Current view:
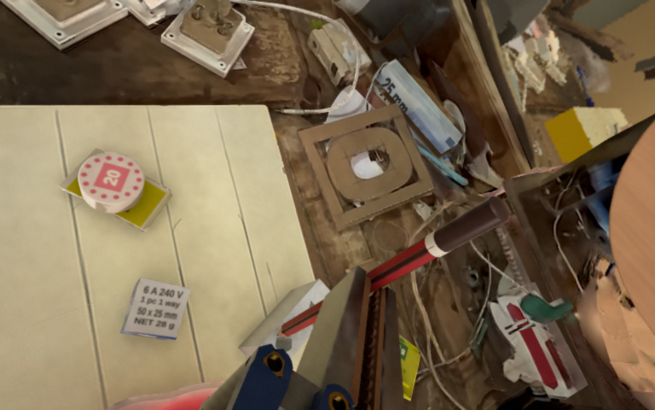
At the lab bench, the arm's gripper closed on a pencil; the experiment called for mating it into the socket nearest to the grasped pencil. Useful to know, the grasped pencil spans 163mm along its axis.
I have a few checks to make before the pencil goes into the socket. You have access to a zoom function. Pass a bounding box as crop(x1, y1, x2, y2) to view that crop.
crop(240, 290, 340, 390)
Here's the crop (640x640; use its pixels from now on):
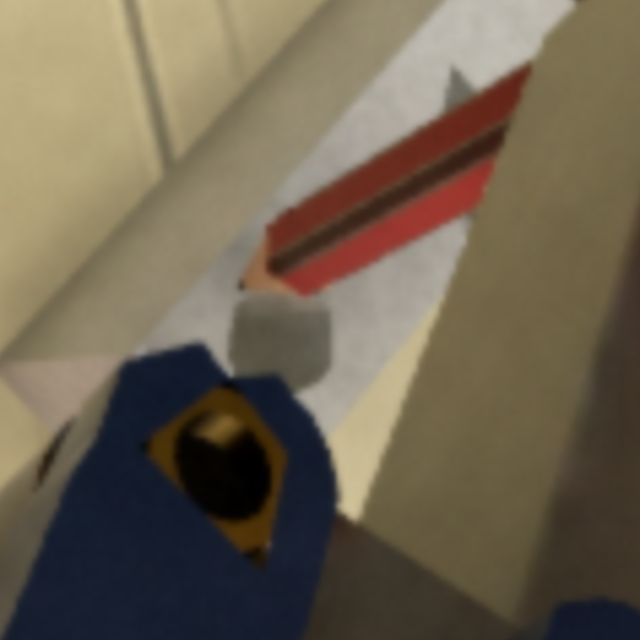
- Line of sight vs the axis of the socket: 21°
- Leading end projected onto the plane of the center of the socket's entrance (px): (235, 287)
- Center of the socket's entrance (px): (281, 338)
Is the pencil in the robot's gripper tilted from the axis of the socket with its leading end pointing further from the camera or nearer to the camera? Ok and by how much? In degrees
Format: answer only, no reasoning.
Nearer, 2°
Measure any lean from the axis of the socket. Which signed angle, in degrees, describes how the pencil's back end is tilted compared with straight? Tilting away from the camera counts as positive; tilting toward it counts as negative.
+2°
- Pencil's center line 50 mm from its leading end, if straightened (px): (468, 255)
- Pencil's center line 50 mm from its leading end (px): (480, 148)
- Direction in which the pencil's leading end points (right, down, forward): [-0.47, 0.47, 0.75]
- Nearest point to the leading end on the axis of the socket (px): (285, 338)
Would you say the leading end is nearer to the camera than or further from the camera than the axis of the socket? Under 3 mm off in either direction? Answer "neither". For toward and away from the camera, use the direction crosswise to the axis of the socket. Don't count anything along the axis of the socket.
Nearer
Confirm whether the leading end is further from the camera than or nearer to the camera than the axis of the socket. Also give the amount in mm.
Nearer, 4.2 mm
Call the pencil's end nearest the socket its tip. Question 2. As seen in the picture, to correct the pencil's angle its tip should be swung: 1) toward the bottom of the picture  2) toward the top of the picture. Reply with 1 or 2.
2
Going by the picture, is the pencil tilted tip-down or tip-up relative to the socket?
tip-down
